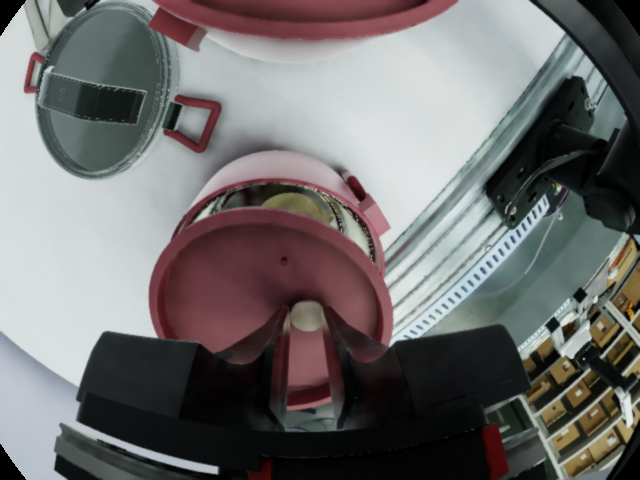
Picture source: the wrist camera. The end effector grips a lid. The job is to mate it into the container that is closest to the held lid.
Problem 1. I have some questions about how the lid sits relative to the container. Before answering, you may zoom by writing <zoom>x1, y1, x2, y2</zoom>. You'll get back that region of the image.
<zoom>60, 30, 450, 420</zoom>
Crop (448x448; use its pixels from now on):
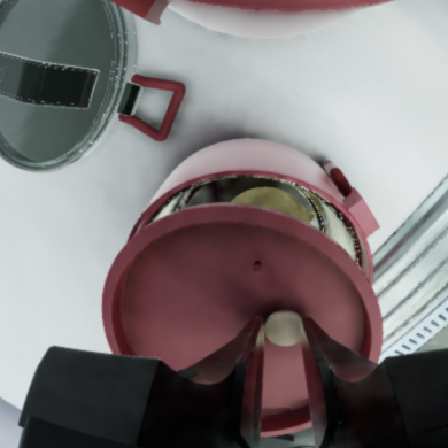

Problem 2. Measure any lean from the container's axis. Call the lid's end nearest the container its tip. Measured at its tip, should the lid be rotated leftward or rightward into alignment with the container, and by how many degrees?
Leftward, 6.4°

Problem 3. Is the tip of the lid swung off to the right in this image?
Yes.

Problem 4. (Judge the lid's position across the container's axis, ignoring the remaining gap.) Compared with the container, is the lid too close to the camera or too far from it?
Too far

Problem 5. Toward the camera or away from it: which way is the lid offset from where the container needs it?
Away

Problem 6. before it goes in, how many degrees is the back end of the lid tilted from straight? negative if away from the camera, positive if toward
+11.5°

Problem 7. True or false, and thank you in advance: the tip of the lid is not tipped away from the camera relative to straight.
False

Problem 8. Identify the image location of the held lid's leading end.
(238, 336)

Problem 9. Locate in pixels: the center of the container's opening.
(247, 297)

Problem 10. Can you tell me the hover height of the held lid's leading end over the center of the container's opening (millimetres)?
18.8

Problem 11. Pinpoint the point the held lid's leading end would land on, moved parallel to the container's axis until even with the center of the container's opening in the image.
(239, 311)
